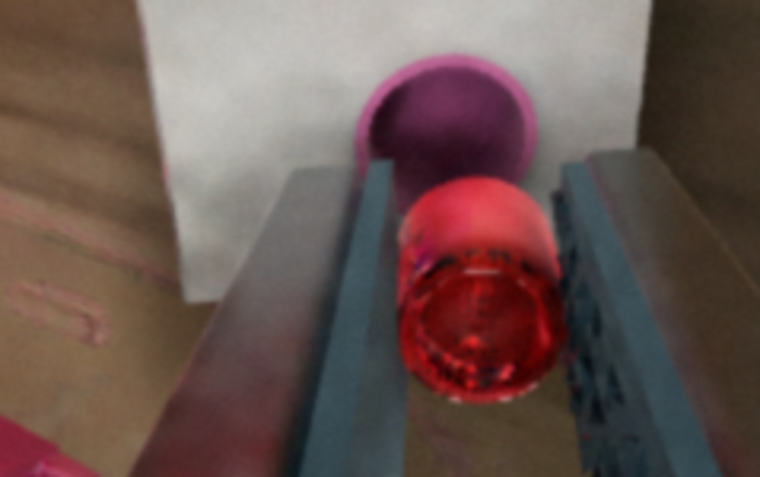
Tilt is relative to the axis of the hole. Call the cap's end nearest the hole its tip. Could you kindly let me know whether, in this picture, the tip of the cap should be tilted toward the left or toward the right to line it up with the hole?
The tip should be tilted toward the left.
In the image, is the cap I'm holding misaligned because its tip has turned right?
Yes
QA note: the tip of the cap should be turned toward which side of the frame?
Left
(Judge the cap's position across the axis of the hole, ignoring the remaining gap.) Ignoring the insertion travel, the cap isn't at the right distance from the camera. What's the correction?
Bring it closer to the camera.
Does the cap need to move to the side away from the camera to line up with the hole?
No
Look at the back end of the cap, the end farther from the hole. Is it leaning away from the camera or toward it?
Toward it
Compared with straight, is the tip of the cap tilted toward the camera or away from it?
The tip is tilted 10° away from the camera.
